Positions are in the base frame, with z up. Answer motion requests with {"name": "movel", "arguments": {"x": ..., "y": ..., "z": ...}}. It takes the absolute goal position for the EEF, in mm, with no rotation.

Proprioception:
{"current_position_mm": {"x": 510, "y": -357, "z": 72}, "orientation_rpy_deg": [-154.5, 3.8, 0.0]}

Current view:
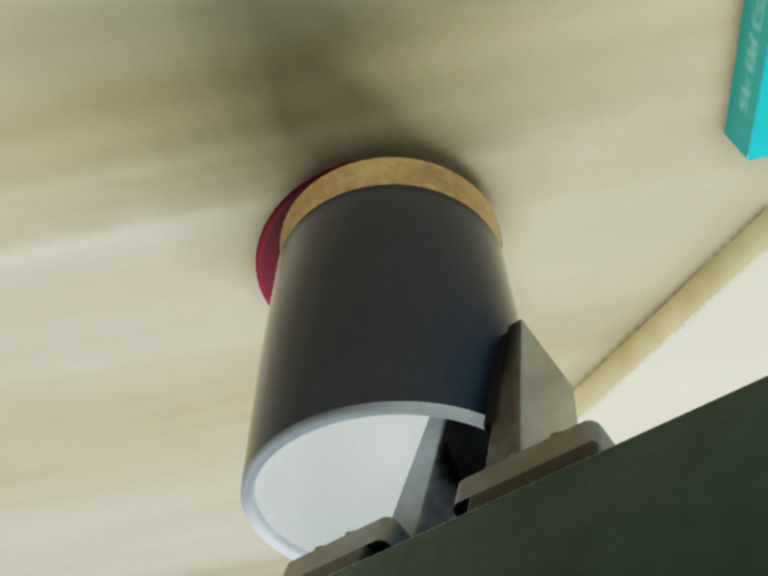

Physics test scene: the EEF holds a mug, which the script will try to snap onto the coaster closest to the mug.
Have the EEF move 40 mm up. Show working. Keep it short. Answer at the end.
Now at {"x": 510, "y": -357, "z": 72}
Move by {"x": 0, "y": 0, "z": 40}
x: 510 + 0 = 510
y: -357 + 0 = -357
z: 72 + 40 = 112
Final answer: {"name": "movel", "arguments": {"x": 510, "y": -357, "z": 112}}

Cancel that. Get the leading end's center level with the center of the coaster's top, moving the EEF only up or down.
{"name": "movel", "arguments": {"x": 510, "y": -357, "z": 66}}
